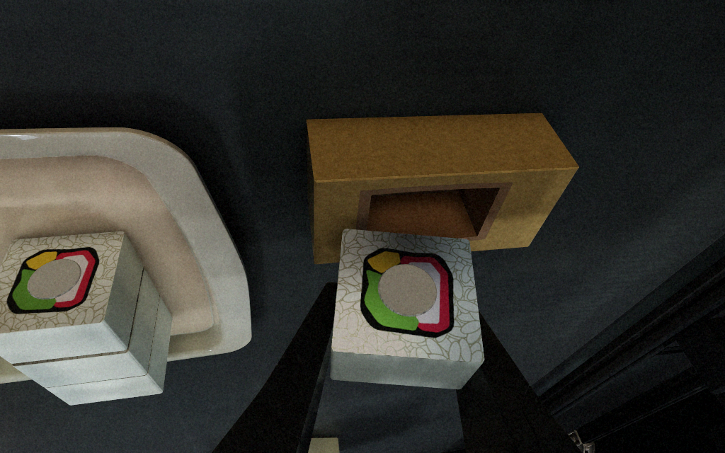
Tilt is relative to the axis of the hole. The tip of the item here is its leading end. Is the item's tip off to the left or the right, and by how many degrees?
The right, 12°

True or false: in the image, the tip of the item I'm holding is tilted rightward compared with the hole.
True

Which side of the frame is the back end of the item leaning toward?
Left

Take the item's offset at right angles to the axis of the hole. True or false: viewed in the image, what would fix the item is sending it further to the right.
True
